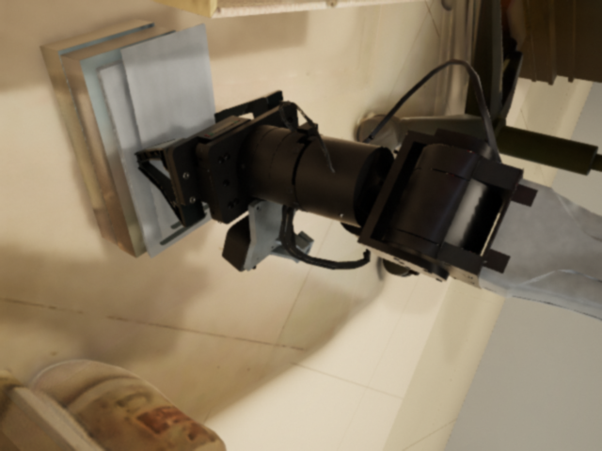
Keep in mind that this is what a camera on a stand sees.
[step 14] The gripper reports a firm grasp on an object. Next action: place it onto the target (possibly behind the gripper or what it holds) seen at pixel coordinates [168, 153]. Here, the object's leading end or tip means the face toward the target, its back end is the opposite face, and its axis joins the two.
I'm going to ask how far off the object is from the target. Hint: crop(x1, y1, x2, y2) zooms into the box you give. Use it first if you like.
crop(0, 0, 350, 350)
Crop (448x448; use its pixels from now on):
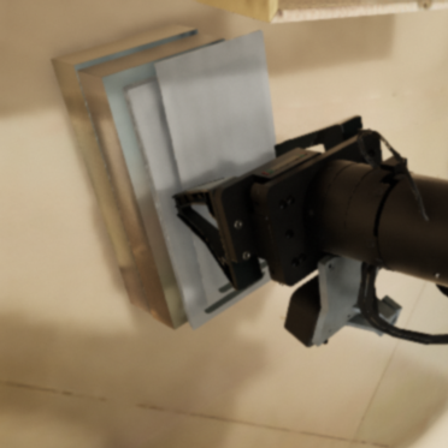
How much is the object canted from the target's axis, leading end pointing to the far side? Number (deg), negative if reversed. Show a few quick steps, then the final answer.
If it were straight, the object would be seen about 44° from end-on
It's seen about 44° from end-on
Its back end leans 44 - 44 = 0°
Final answer: 0
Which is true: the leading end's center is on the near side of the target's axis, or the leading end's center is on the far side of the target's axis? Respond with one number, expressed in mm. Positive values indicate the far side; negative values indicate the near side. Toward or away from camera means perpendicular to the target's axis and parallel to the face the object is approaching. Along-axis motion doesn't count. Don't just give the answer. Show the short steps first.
Leading end at [232, 175], target at [215, 195]
Gap along the axis ≈ 4.8 mm
Pushed straight on, it lands at [228, 174]
Its miss has a component of 5.1 px to the far side
Scale that way ≈ 1.1 px/mm
Offset = 5.1 / 1.1 = 4.6 mm
Final answer: 4.6
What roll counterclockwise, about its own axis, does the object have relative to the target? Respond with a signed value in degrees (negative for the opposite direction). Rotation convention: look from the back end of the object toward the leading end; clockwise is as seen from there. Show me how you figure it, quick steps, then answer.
Across its leading end, its midline runs from [210, 45] to [250, 279]
Matched to the target, that would run from [209, 45] to [251, 278]
So it's rolled about 1° clockwise
Final answer: -1
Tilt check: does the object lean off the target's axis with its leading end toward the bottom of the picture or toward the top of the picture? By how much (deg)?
up, 2°
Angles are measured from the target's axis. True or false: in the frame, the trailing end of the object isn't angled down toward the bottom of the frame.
False
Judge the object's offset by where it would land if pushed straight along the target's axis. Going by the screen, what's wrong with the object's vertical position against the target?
It's high
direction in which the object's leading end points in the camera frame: [-0.79, -0.36, 0.50]
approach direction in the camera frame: [-0.79, -0.32, 0.52]
